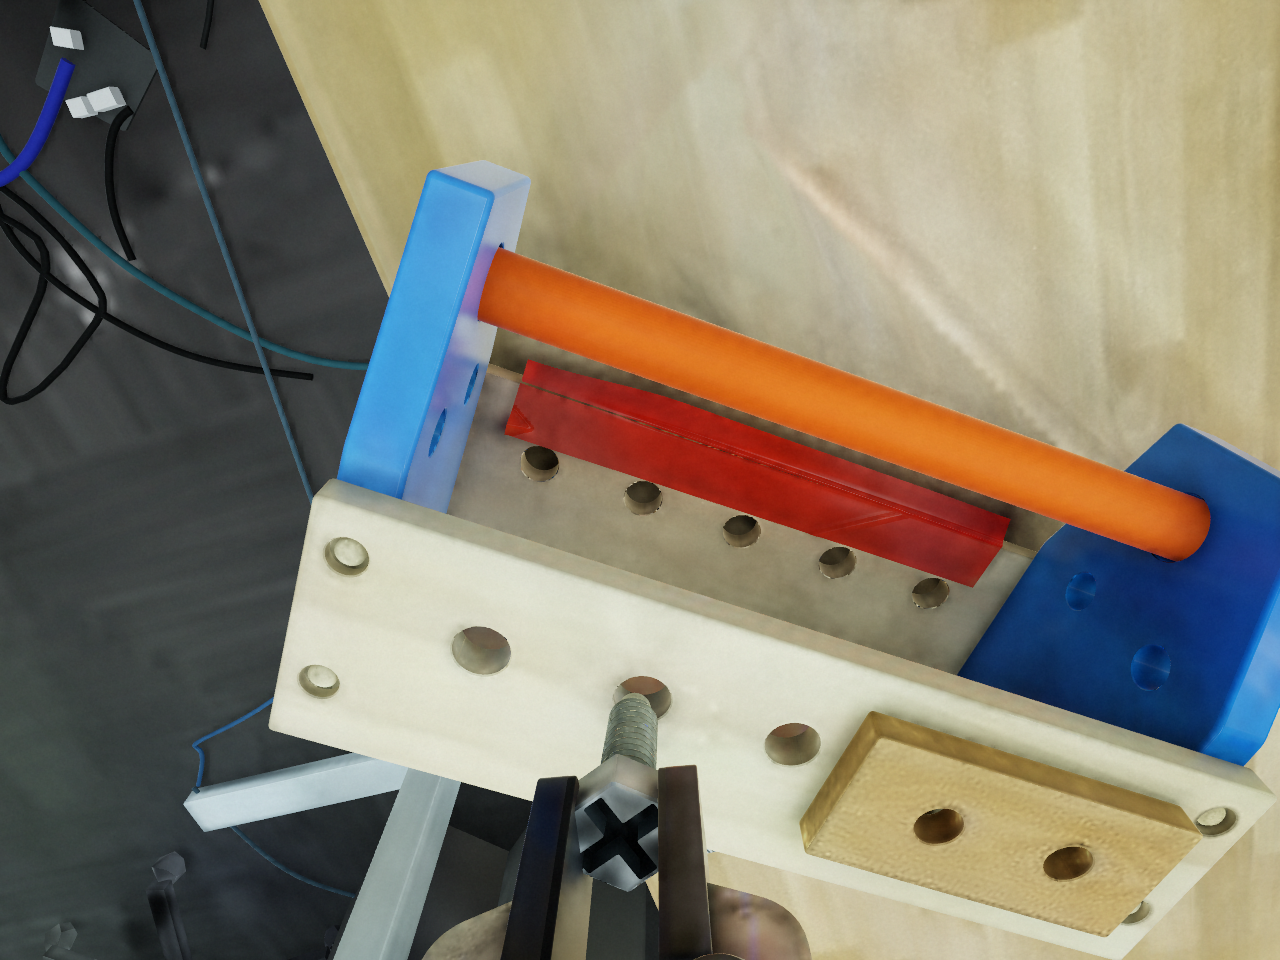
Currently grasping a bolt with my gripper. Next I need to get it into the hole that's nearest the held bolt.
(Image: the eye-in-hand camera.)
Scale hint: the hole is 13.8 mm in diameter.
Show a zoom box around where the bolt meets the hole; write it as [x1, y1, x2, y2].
[460, 610, 780, 930]
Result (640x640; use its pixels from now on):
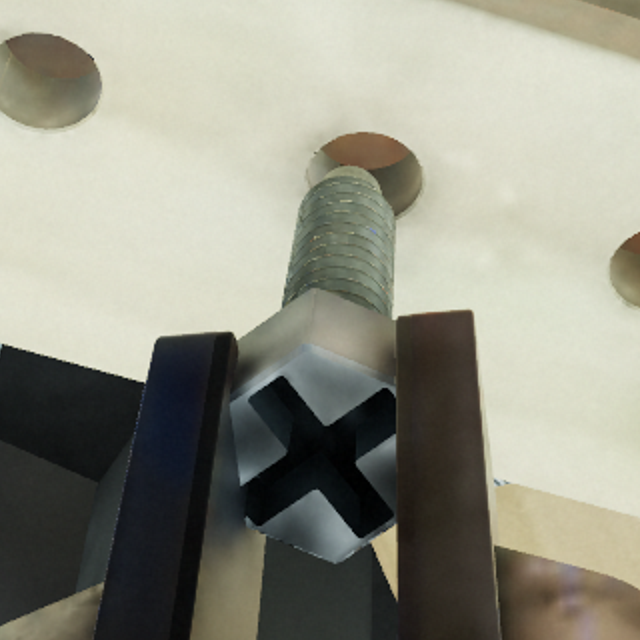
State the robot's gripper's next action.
Swing the bolt's tail end 17° away from the camera, pivoting on its leading end. Move the bolt 1.8 mm right and 4.5 mm away from the camera. Then slide it straight in.
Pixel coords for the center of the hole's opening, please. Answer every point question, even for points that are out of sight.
[365, 179]
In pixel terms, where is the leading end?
[349, 193]
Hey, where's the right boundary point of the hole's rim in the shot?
[423, 181]
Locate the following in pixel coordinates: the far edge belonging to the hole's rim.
[363, 224]
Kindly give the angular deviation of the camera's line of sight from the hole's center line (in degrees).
41°
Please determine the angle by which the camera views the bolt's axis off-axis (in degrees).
24°
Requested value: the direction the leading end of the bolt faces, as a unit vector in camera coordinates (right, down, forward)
[0.04, -0.13, 0.99]
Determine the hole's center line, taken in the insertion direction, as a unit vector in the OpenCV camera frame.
[0.02, -0.42, 0.91]
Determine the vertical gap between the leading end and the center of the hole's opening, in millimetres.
7.6 mm
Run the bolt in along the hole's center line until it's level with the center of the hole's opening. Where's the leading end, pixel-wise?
[351, 150]
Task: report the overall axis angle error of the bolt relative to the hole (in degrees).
17°
